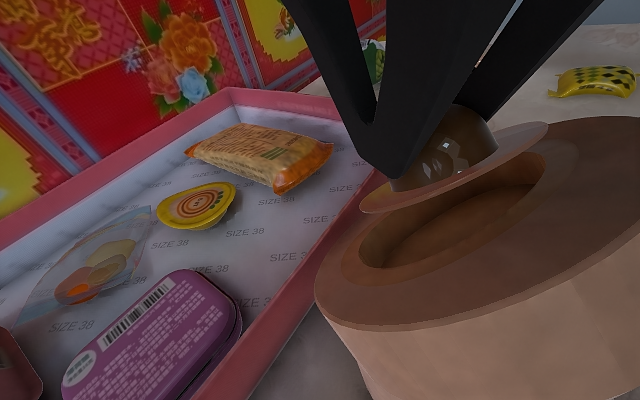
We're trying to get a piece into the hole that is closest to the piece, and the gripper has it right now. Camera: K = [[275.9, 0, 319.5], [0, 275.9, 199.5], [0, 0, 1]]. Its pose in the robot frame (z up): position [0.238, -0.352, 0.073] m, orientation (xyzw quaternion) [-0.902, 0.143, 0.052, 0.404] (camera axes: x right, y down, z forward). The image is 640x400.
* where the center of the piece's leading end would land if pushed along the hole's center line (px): [457, 192]
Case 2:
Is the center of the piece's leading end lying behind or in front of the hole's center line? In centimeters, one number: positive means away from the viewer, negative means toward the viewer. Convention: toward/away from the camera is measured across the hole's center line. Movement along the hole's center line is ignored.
0.30
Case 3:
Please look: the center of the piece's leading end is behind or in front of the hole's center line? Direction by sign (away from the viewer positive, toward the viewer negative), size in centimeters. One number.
0.30
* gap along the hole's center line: 0.76 cm
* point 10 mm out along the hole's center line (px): [420, 175]
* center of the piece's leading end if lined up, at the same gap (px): [424, 183]
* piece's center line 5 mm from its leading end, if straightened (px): [434, 154]
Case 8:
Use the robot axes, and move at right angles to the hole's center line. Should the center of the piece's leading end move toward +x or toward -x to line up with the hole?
-x
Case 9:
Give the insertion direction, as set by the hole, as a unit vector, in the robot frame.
[0.29, -0.55, -0.79]
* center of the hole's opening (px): [439, 206]
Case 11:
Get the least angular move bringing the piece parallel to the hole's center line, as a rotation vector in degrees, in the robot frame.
[1, -5, 4]
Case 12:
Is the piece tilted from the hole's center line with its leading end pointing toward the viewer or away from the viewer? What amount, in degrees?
toward, 3°
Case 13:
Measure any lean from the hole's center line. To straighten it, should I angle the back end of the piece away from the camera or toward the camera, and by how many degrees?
Toward the camera, 3 degrees
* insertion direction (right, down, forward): [0.56, 0.82, 0.13]
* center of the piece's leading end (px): [443, 169]
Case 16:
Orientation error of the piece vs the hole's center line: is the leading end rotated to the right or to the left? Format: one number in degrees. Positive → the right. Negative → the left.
-6
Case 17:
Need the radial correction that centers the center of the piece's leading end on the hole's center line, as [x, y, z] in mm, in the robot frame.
[-6.2, -1.7, -1.1]
